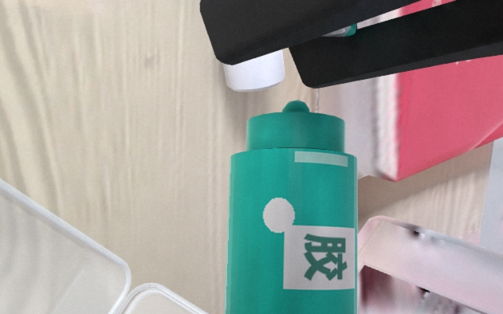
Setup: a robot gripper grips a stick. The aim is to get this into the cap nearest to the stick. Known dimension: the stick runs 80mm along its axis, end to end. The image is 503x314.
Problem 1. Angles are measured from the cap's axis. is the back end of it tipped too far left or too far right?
right

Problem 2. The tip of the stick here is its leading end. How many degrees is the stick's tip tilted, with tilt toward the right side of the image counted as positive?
-10°

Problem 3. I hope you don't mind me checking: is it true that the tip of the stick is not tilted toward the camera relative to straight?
Yes

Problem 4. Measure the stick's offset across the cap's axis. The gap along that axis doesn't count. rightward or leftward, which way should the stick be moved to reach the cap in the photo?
leftward
